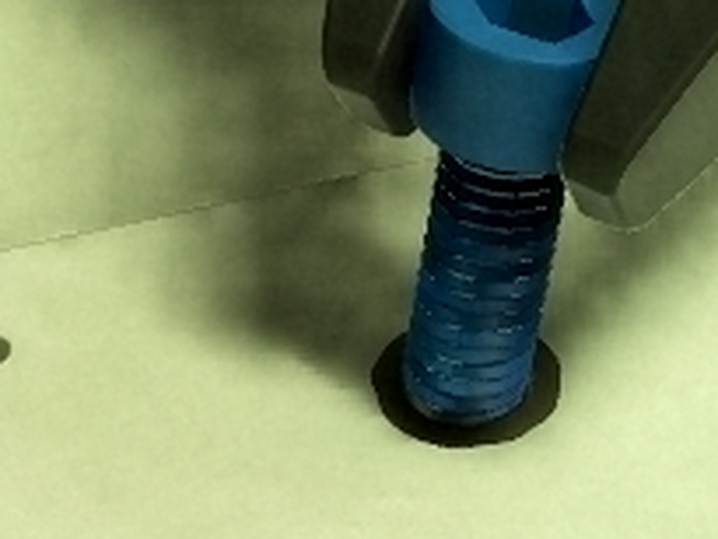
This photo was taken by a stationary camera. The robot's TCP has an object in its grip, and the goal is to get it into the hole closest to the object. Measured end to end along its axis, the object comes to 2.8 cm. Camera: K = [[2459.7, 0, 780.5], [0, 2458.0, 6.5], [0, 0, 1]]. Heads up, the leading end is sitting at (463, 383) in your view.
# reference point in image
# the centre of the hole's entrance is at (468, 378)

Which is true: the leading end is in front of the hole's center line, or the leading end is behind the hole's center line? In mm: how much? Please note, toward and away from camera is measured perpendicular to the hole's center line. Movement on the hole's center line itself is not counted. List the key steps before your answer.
Leading end at (463, 383), hole at (468, 378)
Gap along the axis ≈ 2.0 mm
Pushed straight in, it lands at (463, 405)
Its miss has a component of 26.9 px toward the viewer
Scale that way ≈ 10.43 px/mm
Offset = 26.9 / 10.43 = 2.6 mm
So: In front, 2.6 mm

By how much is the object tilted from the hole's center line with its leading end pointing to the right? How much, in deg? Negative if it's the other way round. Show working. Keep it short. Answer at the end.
Leading end at (463, 383)
20 mm back along its center line: (512, 124)
If it were straight, that would be at (469, 142)
The difference has a component of 43.0 px to the right
At about 16.34 px/mm, that's 43.0 / 16.34 = 2.6 mm
Its upper end leans asin(2.6 / 20) = 7° that way, so its leading end points to the left
So: -7

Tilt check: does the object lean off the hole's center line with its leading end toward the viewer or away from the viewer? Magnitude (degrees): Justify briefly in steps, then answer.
If it were straight, the object would be seen about 47° from end-on
It's seen about 54° from end-on
Its upper end leans 54 - 47 = 7° away from the viewer, so its leading end points toward the viewer
So: Toward, 7°

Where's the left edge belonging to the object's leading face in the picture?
(399, 376)

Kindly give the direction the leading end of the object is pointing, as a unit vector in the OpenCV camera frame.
[-0.21, 0.87, 0.44]
